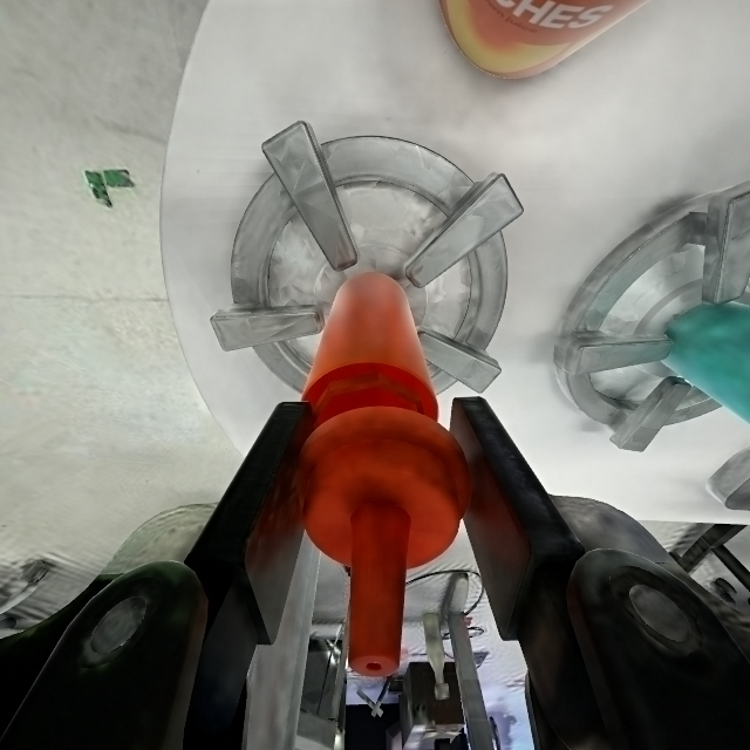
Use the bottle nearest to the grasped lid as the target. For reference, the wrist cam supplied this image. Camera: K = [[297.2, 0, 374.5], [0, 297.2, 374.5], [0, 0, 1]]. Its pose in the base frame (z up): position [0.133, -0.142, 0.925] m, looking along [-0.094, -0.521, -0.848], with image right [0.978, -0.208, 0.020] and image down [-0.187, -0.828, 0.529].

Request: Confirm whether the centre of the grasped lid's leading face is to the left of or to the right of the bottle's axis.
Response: Right

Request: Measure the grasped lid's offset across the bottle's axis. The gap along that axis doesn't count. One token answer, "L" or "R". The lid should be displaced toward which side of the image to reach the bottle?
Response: L

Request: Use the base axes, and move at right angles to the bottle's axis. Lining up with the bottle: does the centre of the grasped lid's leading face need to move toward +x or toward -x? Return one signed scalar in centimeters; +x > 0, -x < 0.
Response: -0.22

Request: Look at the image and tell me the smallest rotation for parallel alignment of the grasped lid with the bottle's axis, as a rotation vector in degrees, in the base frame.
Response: [7, 1, 0]

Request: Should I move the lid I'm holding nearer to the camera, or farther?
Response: I should move it nearer.

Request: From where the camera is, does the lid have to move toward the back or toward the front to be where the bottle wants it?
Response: front

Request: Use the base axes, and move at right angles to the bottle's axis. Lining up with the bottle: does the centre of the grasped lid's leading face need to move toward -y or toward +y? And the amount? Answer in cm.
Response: 0.22 cm +y

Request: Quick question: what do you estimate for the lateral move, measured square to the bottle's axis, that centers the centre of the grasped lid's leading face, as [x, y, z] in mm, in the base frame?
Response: [-2.2, 2.2, 0.0]

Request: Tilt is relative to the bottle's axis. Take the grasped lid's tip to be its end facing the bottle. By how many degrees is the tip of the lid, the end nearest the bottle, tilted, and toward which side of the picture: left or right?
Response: 2.1° to the right

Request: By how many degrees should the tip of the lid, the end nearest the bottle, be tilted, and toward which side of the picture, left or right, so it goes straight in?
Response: 2.1° to the left

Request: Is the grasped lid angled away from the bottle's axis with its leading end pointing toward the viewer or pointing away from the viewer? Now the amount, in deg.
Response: 6.9° away
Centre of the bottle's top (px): (368, 431)
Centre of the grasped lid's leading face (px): (381, 475)
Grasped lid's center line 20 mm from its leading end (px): (381, 572)
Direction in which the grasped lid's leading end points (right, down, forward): [0.02, -0.42, 0.91]
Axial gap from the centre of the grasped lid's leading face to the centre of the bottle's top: 1.15 cm
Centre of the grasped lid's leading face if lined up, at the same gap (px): (369, 470)
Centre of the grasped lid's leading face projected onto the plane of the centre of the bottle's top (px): (379, 437)
